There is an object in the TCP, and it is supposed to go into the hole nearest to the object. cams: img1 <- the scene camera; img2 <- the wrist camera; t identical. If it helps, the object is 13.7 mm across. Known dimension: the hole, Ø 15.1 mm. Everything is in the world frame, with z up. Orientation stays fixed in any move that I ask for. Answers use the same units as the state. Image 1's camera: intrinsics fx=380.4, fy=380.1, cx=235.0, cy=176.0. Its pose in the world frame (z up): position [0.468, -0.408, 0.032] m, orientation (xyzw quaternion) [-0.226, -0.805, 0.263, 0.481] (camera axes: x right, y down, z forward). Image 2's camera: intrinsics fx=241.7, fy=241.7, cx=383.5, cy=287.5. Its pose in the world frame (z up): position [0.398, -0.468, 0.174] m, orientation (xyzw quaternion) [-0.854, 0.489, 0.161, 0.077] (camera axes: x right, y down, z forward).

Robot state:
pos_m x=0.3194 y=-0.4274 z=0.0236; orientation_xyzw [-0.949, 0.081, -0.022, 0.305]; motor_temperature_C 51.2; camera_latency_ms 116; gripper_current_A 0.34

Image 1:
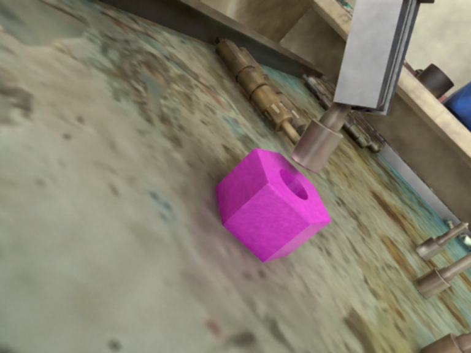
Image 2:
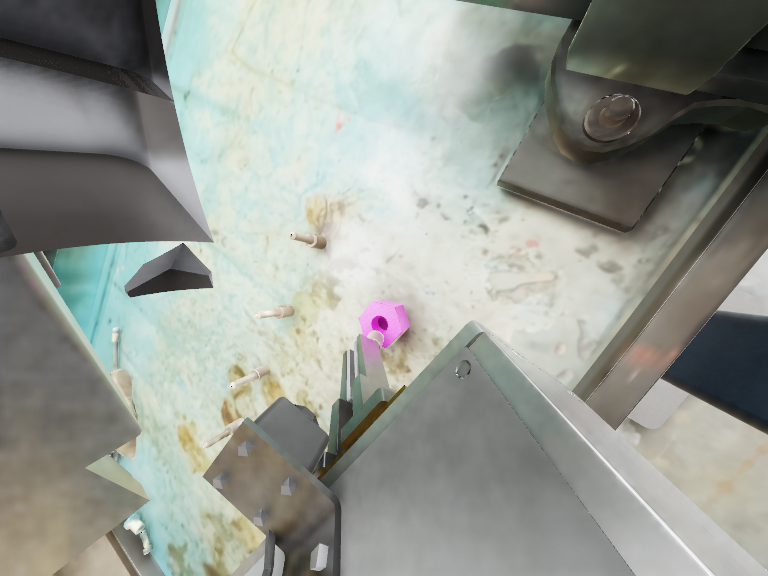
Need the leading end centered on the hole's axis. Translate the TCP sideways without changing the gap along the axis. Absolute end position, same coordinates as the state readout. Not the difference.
x=0.3288 y=-0.4232 z=0.0236
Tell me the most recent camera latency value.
116 ms
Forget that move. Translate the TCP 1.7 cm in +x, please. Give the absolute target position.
x=0.3364 y=-0.4274 z=0.0236
